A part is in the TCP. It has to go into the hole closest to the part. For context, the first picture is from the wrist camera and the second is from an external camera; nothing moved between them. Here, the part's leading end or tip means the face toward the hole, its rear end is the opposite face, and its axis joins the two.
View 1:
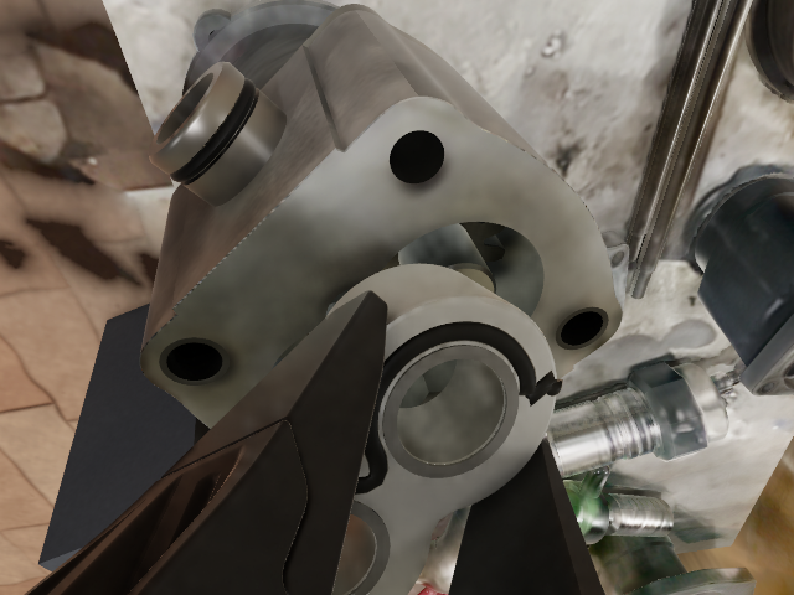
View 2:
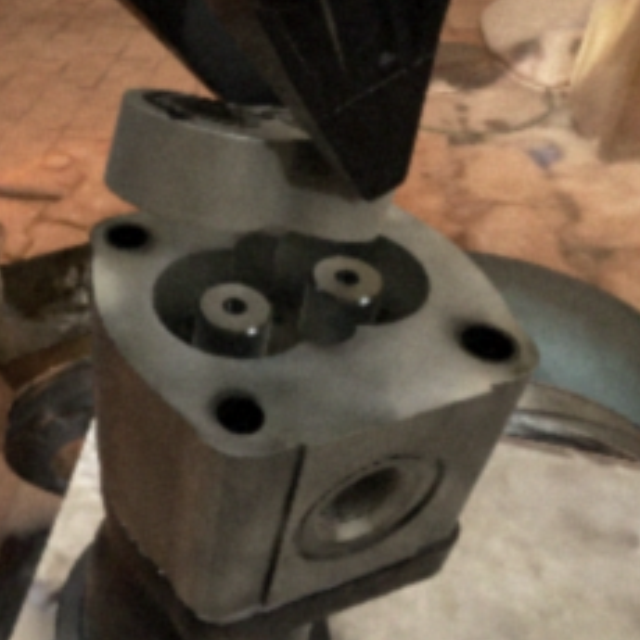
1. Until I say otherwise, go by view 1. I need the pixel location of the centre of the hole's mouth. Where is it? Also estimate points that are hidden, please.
[403, 344]
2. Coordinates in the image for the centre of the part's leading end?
[354, 421]
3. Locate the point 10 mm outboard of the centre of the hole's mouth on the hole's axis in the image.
[413, 374]
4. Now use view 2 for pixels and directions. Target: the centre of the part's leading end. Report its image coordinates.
[243, 205]
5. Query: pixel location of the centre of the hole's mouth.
[290, 284]
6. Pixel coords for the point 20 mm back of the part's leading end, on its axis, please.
[267, 128]
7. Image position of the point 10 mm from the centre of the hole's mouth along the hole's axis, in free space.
[296, 255]
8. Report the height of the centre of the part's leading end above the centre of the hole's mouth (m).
0.0211 m
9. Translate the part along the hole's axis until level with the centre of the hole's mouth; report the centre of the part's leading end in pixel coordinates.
[234, 269]
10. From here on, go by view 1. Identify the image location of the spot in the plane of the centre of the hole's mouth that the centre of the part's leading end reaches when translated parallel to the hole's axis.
[340, 351]
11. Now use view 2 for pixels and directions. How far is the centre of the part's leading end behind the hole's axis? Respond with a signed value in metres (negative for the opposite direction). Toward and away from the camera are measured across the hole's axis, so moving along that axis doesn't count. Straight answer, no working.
0.0026
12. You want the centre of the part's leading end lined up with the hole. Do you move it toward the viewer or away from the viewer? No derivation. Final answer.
toward
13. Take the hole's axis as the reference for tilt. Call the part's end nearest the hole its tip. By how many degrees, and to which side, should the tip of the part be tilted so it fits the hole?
8.5° to the right
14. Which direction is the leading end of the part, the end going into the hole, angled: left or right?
left
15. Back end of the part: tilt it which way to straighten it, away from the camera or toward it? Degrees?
Toward the camera, 19.2°
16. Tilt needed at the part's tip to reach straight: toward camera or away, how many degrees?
Away, 19.2°
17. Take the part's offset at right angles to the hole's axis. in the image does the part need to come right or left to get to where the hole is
right
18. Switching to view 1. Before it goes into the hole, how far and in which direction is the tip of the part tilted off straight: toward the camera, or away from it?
18.7° away from the camera
